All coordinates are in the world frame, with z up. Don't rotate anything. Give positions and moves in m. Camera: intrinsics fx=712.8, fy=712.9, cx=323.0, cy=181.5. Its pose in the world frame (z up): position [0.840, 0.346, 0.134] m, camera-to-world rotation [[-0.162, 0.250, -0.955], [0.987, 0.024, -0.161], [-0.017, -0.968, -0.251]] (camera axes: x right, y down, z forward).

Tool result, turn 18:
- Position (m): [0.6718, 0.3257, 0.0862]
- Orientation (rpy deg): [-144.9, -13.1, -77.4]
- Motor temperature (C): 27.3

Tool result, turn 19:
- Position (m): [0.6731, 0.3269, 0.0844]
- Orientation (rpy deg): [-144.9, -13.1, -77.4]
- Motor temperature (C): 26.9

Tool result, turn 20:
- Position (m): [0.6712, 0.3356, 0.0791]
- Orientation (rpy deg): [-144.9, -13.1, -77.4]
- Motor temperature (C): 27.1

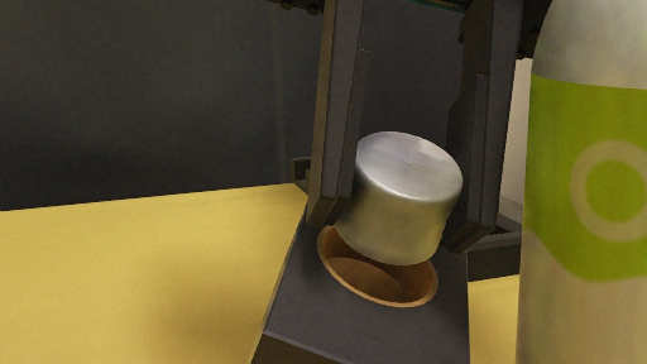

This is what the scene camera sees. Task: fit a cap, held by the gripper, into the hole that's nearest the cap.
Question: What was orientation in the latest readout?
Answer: [-144.9, -13.1, -77.4]
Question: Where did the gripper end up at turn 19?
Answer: [0.6731, 0.3269, 0.0844]
